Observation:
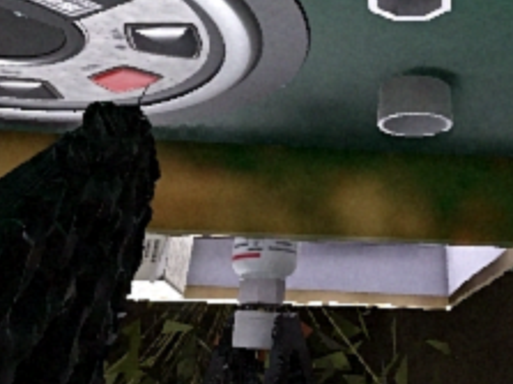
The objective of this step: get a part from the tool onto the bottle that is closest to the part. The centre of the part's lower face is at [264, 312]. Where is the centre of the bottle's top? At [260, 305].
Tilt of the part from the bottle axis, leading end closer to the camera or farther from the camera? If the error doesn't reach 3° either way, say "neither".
closer
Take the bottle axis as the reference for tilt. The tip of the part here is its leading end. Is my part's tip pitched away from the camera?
No.
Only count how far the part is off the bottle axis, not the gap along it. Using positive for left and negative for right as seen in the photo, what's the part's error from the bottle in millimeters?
-2.8 mm
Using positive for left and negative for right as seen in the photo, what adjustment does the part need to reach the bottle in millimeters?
+2.8 mm
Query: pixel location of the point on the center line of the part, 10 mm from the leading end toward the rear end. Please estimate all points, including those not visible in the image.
[261, 335]
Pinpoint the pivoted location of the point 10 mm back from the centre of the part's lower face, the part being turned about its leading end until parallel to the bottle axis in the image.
[262, 335]
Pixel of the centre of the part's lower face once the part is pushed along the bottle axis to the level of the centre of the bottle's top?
[265, 304]
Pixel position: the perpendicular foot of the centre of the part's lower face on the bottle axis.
[259, 312]
